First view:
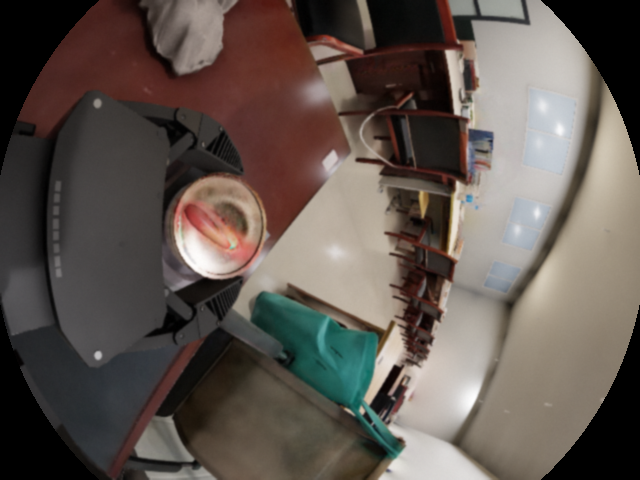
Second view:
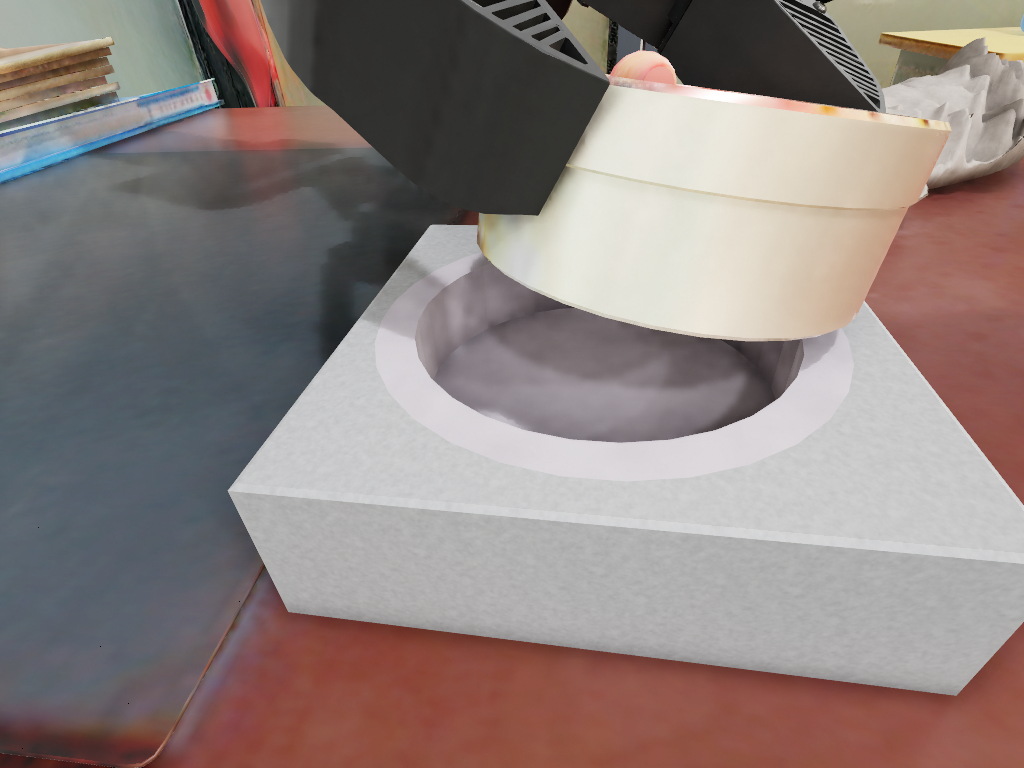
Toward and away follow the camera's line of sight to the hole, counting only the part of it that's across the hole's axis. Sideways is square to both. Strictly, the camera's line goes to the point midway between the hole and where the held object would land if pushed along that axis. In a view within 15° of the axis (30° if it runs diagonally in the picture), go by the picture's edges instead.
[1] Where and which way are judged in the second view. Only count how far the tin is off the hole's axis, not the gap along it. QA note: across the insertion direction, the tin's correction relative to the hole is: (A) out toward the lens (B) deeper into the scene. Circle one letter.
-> A
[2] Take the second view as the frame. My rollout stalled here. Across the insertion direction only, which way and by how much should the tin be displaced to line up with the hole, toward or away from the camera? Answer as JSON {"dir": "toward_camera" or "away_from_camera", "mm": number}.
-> {"dir": "toward_camera", "mm": 10.2}
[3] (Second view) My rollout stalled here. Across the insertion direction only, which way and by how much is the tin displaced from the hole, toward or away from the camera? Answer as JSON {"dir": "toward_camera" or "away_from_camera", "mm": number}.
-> {"dir": "away_from_camera", "mm": 10.2}
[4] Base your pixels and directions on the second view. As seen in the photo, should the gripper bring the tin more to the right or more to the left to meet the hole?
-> It should bring it more to the left.
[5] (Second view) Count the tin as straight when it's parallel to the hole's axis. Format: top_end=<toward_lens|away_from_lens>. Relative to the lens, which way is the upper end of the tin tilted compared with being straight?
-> top_end=away_from_lens
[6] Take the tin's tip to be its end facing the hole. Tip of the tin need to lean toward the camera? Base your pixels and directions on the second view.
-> No
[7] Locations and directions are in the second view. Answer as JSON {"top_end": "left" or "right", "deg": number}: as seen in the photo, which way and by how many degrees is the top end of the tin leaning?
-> {"top_end": "right", "deg": 8}
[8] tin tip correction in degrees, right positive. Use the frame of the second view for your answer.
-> 8
